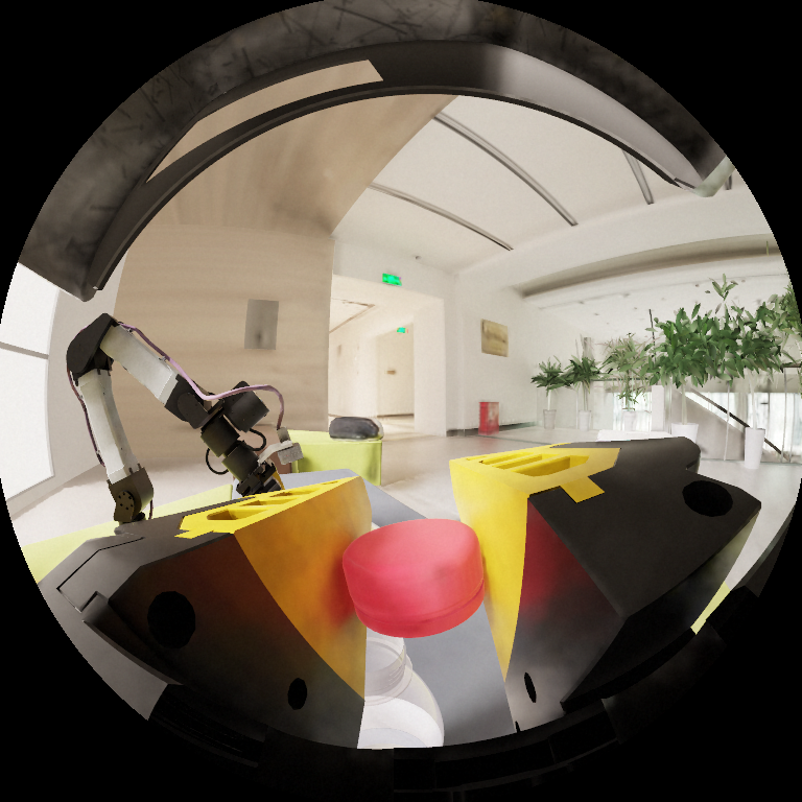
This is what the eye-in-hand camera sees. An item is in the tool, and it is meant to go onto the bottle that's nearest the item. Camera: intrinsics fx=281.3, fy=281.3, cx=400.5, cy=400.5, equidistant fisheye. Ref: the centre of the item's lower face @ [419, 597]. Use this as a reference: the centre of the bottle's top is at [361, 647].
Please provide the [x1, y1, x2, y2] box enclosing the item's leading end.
[356, 567, 484, 638]
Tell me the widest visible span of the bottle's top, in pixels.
88 px
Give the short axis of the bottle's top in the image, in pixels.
60 px
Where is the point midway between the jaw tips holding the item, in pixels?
[408, 486]
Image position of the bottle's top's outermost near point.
[360, 680]
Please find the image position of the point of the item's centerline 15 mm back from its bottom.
[409, 545]
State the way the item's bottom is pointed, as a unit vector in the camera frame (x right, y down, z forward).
[0.17, 0.98, -0.10]
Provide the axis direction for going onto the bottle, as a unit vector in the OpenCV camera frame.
[0.00, 1.00, 0.01]
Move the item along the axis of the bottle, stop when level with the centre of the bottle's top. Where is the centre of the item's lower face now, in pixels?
[416, 666]
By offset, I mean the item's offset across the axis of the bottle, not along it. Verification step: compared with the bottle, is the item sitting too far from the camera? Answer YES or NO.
NO
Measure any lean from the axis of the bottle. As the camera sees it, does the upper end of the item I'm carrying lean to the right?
No
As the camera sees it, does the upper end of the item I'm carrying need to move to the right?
Yes
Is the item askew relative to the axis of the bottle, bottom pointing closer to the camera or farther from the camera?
Closer
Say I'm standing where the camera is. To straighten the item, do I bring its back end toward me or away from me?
Toward
